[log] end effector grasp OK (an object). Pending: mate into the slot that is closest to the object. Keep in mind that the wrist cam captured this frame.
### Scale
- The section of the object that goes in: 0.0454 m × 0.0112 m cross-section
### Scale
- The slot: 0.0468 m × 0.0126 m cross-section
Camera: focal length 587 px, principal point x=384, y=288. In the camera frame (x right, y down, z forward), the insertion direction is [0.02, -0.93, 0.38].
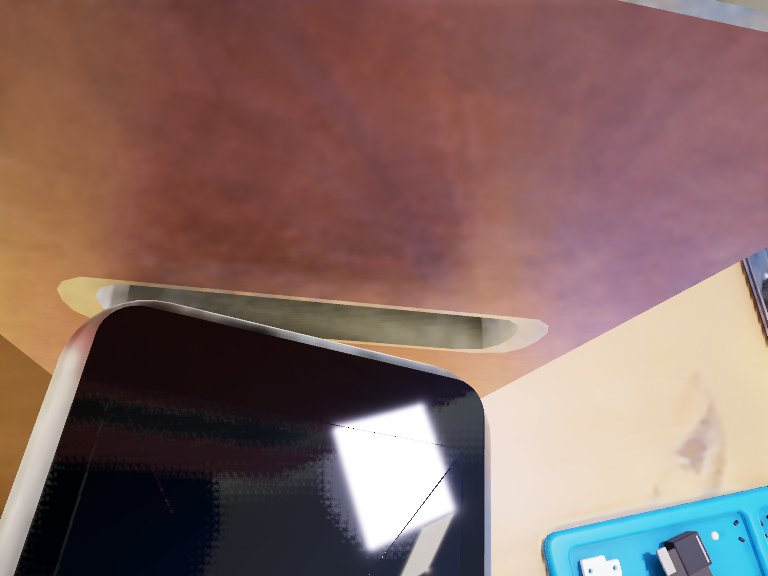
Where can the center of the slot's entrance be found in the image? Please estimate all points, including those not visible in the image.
x=318, y=321
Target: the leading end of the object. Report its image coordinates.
x=304, y=340
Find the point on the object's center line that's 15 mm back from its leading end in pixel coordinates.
x=282, y=480
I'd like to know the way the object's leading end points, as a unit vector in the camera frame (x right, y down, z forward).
[0.08, -0.88, 0.47]
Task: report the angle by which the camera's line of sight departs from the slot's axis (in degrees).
71
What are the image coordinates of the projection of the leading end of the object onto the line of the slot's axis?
x=317, y=342
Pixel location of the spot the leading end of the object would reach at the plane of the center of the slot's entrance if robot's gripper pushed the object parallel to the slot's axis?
x=305, y=319
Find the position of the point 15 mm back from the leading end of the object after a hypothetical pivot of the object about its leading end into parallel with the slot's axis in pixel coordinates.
x=293, y=482
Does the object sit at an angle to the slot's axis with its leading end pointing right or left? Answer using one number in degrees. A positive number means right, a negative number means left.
+4
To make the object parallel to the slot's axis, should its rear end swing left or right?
Right
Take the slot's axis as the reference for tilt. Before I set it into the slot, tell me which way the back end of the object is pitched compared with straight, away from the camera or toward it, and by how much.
Toward the camera by 5°
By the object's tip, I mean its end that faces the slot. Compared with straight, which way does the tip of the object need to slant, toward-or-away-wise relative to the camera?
Toward the camera
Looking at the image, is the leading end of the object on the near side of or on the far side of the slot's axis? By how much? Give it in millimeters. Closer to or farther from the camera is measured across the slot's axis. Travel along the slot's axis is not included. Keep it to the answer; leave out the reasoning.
0.6 mm to the near side
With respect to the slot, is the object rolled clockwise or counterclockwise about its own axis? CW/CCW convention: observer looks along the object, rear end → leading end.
Clockwise
